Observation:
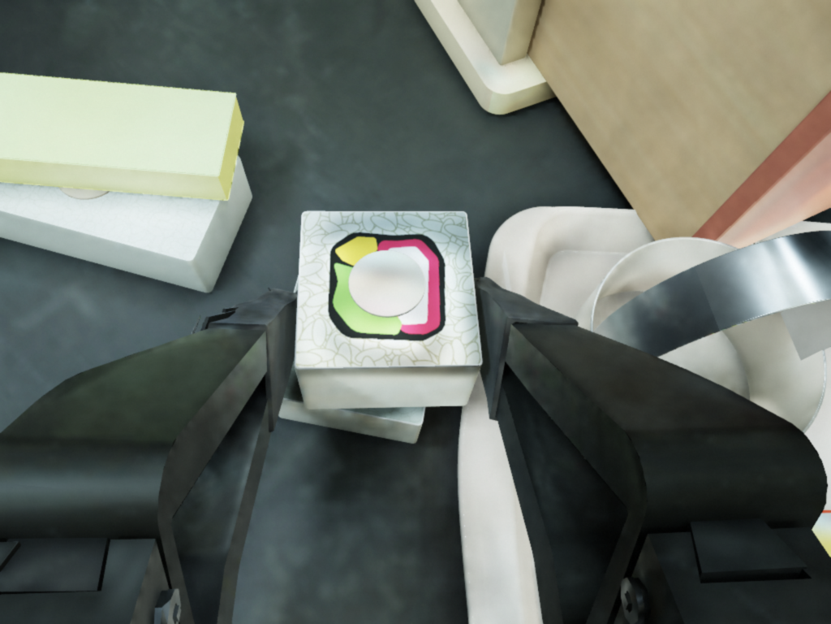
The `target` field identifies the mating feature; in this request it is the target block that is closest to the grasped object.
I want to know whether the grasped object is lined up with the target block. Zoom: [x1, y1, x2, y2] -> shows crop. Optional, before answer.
[160, 90, 500, 430]
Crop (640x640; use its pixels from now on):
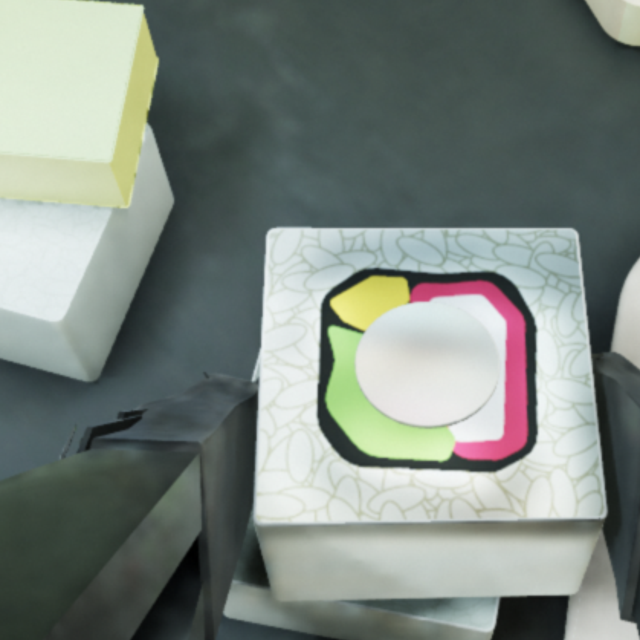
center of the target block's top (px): [376, 466]
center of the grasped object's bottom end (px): [423, 459]
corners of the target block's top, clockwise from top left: [267, 314], [542, 367], [495, 633], [193, 575]
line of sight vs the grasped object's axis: 27°
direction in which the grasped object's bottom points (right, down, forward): [-0.06, 0.48, 0.88]
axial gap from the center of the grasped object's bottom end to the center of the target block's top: 4 mm
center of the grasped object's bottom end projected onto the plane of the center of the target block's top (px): [423, 468]
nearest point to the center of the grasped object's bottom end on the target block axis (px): [375, 457]
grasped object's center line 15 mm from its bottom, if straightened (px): [425, 413]
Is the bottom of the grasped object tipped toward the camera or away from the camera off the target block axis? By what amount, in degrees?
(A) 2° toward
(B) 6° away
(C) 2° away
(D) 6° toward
D
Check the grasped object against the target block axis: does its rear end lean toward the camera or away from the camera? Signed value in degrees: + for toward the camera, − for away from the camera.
-6
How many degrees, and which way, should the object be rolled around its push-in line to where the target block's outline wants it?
13° clockwise.
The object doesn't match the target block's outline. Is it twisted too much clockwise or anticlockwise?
anticlockwise
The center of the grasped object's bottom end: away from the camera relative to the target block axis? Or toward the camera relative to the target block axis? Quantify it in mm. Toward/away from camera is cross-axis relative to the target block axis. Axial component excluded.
0 mm
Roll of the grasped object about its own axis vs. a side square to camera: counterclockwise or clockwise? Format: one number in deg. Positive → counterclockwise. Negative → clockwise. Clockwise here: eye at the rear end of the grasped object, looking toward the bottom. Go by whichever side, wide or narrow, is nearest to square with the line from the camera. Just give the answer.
3
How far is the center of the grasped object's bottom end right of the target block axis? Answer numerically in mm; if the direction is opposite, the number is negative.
6
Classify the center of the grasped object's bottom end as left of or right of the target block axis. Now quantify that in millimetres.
6 mm right
